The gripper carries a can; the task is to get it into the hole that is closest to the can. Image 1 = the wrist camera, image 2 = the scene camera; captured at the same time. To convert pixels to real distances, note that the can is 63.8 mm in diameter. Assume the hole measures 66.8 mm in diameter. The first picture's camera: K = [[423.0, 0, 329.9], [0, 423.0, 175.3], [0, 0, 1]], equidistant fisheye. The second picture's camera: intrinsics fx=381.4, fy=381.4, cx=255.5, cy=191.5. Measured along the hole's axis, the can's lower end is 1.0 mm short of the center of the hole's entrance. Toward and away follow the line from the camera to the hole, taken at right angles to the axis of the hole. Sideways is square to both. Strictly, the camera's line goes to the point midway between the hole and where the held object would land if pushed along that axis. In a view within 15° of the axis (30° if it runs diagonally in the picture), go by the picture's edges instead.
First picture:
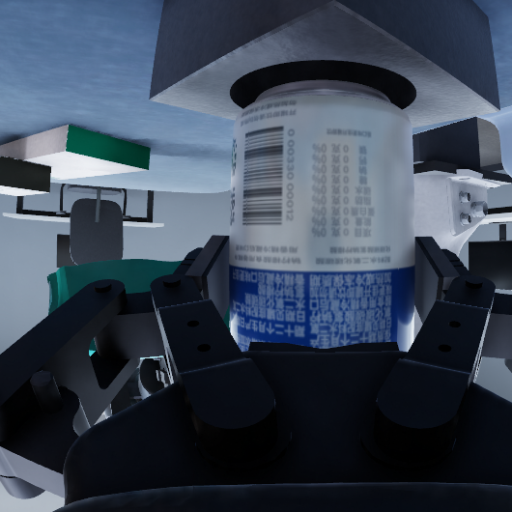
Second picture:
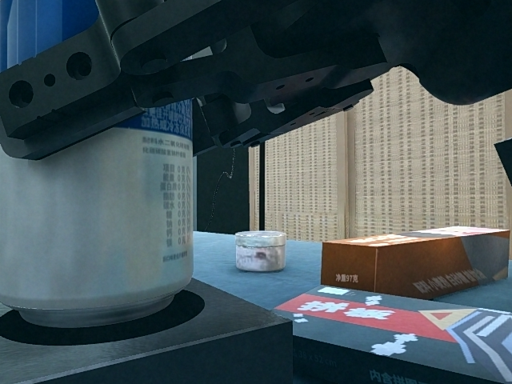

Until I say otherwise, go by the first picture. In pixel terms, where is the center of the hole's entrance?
(323, 98)
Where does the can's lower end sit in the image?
(322, 103)
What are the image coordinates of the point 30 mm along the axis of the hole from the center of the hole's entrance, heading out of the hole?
(322, 180)
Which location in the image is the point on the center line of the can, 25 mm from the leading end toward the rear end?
(322, 170)
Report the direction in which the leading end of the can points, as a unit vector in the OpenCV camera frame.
[0.00, -0.99, 0.15]
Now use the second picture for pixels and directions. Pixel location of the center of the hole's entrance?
(109, 308)
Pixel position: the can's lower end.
(102, 304)
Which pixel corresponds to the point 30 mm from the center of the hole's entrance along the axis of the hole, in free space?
(109, 222)
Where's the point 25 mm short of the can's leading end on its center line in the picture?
(101, 234)
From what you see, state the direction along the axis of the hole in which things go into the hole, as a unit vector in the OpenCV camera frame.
[0.00, 1.00, -0.01]
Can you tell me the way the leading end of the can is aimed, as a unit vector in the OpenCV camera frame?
[0.01, 1.00, -0.01]
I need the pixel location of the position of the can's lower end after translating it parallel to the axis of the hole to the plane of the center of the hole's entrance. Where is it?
(102, 307)
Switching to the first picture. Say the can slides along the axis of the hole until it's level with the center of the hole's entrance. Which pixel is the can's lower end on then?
(322, 100)
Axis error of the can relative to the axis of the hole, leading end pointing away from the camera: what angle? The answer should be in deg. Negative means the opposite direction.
0
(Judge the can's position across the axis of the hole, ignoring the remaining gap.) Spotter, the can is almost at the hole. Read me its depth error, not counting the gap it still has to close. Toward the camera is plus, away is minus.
-3 mm
